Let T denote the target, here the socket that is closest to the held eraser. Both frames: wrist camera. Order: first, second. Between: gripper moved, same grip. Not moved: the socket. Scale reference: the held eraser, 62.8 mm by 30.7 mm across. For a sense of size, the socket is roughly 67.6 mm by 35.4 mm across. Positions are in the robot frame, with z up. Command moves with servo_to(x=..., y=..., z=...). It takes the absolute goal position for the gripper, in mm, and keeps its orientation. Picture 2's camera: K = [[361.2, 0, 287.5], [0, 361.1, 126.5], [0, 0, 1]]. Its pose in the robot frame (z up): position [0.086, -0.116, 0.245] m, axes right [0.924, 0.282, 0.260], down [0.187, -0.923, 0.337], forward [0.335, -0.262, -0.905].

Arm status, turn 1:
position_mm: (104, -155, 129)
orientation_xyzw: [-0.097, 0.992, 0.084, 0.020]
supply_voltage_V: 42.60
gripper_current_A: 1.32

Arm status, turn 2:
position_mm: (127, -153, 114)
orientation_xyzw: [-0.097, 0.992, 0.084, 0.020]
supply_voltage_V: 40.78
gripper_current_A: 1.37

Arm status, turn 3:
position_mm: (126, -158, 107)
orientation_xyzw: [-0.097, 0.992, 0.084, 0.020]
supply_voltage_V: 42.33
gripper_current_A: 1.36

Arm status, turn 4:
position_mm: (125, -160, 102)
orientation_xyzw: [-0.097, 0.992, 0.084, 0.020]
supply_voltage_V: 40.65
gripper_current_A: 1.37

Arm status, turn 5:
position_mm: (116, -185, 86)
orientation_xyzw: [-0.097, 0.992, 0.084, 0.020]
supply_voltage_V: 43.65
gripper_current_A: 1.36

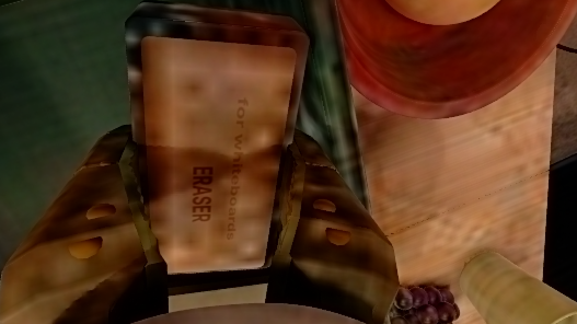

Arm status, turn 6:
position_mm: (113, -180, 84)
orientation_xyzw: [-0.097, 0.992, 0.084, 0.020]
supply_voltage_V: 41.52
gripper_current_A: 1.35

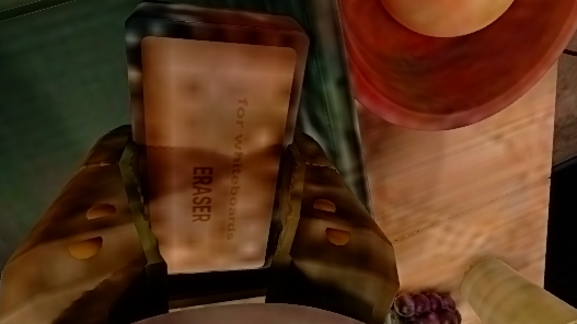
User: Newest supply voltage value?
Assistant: 41.52 V
